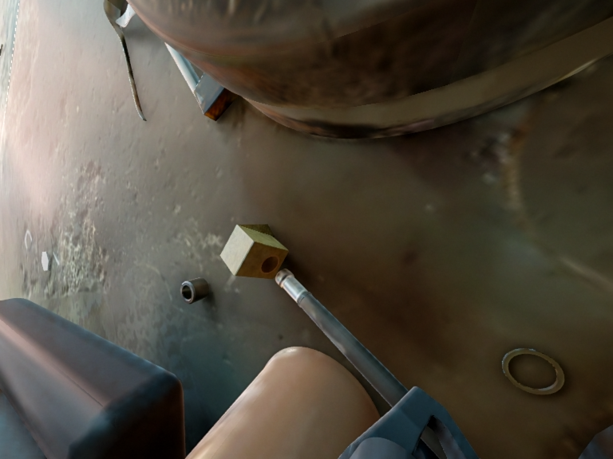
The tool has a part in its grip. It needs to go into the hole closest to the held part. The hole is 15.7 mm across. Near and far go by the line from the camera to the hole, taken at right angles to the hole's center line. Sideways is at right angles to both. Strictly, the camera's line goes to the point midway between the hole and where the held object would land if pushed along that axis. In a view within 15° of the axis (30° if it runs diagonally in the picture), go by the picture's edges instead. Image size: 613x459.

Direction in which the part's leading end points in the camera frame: [-0.64, -0.44, 0.63]
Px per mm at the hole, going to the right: 1.3
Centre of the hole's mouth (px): (269, 264)
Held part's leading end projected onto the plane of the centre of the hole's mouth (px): (274, 268)

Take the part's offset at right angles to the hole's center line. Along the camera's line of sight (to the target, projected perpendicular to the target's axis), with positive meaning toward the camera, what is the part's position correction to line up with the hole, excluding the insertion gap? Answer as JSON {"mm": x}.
{"mm": 7}

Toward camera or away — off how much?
7 mm away from the camera.

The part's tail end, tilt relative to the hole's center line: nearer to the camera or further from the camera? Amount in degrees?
1 degree further

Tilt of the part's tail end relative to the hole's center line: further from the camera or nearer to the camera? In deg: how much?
1 degree further
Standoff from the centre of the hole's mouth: 10 mm
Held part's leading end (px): (281, 274)
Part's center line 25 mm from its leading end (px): (300, 294)
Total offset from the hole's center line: 7 mm
